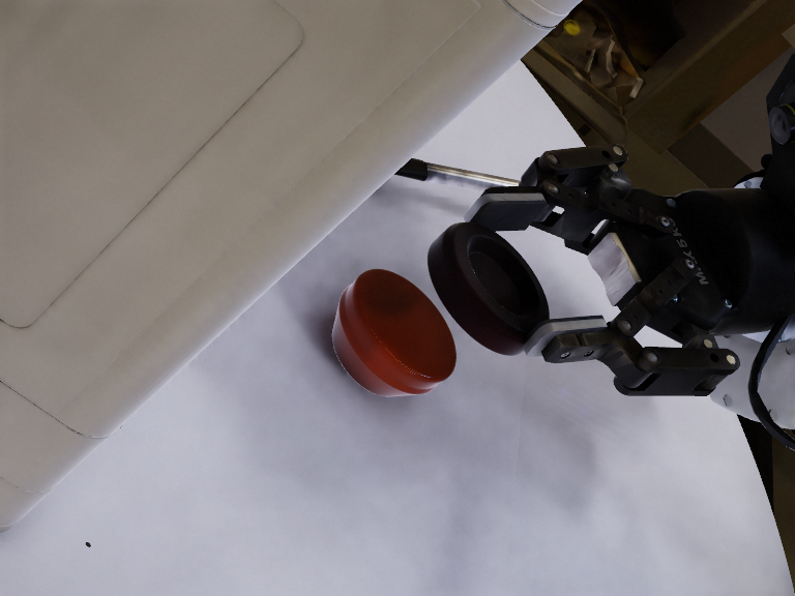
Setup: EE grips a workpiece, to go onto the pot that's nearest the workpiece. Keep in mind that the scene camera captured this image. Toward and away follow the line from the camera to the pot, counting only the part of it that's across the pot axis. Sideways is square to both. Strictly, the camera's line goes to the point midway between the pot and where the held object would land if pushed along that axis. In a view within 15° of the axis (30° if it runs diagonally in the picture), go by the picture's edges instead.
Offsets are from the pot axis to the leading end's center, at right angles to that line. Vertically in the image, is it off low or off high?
Low
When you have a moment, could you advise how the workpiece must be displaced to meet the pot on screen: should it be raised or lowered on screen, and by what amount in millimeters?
Raised, 11.7 mm
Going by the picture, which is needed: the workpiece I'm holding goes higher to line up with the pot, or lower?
higher
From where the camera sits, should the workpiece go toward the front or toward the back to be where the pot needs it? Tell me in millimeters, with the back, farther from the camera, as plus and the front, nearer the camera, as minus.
+6.4 mm
